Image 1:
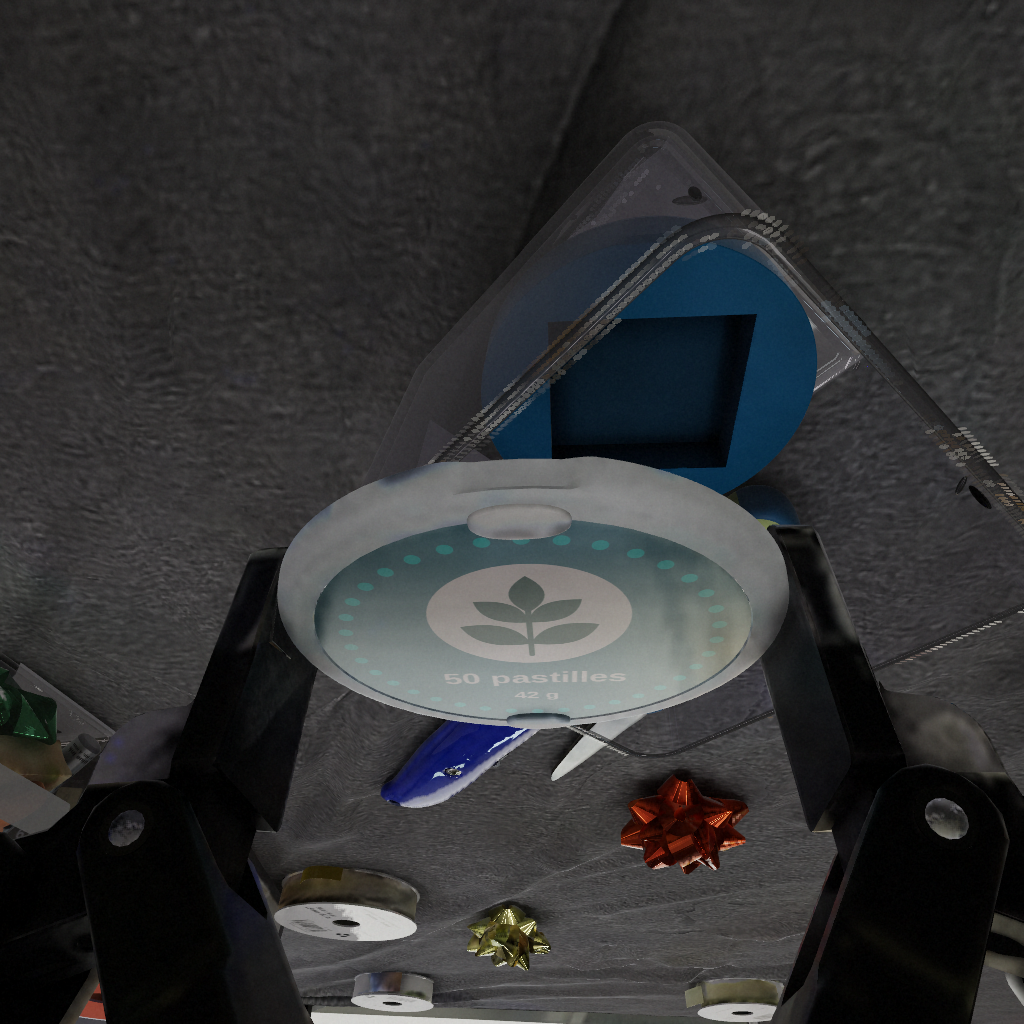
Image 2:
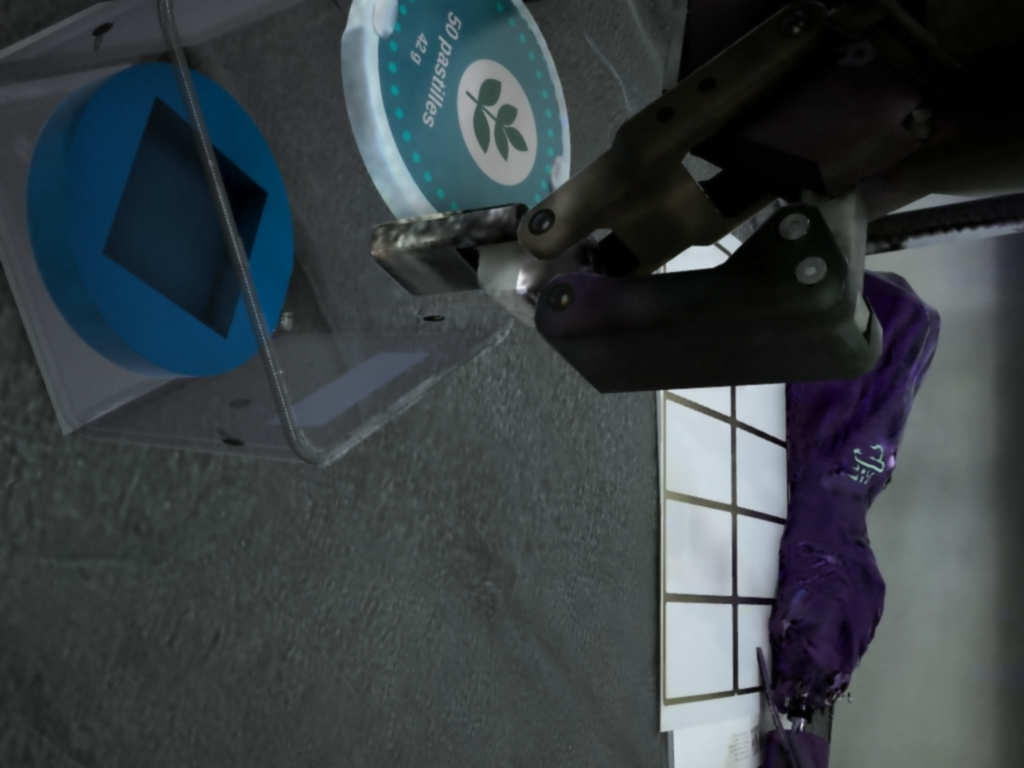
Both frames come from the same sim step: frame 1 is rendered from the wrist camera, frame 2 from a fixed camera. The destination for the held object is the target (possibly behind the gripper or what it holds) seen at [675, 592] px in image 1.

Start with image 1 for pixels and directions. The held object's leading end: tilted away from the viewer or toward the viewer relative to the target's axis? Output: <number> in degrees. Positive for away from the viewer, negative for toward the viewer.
-9

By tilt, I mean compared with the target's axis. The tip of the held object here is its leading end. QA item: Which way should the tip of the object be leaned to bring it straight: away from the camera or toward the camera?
The tip should be leaned 9° away from the camera.

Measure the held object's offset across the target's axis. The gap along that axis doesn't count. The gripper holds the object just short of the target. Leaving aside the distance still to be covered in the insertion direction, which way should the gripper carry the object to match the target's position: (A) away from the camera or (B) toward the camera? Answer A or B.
A

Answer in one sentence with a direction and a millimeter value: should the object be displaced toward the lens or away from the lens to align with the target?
It should be displaced 11.9 mm away from the lens.

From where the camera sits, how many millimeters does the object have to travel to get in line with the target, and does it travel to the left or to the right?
24.5 mm, to the right
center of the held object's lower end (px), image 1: [530, 613]
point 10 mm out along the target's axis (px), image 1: [682, 638]
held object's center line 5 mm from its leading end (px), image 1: [531, 642]
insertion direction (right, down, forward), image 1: [0.04, -0.70, 0.71]
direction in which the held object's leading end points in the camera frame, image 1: [0.01, -0.80, 0.60]
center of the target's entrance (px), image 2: [373, 183]
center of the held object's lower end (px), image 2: [460, 108]
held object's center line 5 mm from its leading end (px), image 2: [477, 103]
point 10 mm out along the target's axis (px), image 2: [409, 176]
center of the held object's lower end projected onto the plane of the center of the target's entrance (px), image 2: [417, 118]
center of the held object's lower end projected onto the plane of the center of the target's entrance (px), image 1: [532, 557]

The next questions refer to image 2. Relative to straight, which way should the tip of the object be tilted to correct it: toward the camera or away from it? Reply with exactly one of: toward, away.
toward

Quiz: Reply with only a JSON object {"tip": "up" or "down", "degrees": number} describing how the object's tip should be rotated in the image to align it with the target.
{"tip": "up", "degrees": 5}

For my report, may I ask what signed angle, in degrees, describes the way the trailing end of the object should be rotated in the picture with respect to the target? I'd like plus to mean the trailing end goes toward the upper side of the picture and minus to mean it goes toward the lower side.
-5°
